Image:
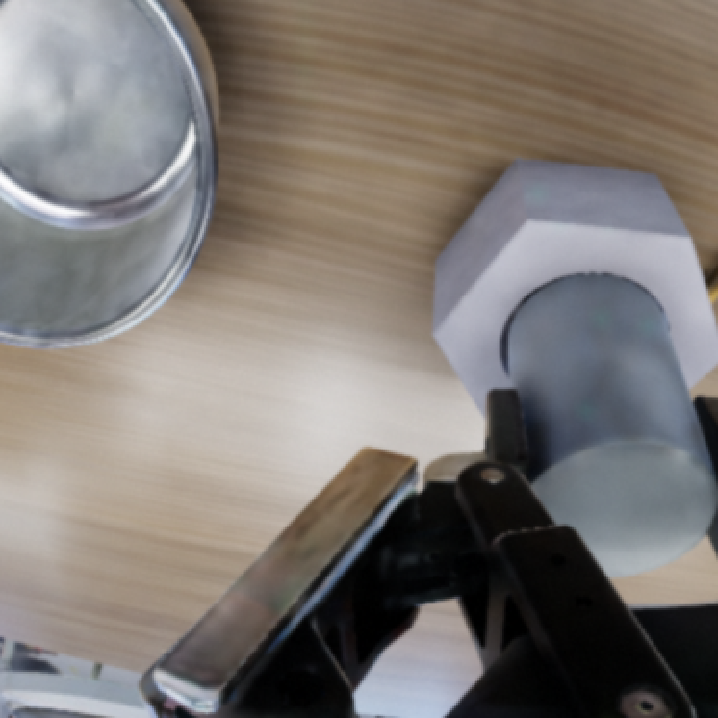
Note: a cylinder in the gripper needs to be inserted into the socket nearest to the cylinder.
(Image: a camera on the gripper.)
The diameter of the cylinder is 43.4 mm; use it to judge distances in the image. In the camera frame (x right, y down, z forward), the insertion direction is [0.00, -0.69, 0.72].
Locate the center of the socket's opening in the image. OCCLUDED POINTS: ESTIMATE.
(586, 346)
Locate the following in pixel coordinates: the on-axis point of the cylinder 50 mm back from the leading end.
(612, 476)
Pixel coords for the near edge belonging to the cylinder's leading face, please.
(572, 275)
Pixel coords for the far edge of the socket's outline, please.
(599, 407)
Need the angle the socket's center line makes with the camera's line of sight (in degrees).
38°
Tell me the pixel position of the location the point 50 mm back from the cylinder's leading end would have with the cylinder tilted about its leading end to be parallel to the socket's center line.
(617, 479)
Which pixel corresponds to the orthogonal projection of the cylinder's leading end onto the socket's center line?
(586, 350)
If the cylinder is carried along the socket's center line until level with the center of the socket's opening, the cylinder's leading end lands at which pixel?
(587, 338)
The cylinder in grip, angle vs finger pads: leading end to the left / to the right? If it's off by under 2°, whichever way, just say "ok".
ok
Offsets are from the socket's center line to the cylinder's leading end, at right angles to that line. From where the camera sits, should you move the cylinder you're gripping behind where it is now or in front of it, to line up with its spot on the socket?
Behind
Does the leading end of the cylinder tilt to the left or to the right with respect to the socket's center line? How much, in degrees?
Right, 1°
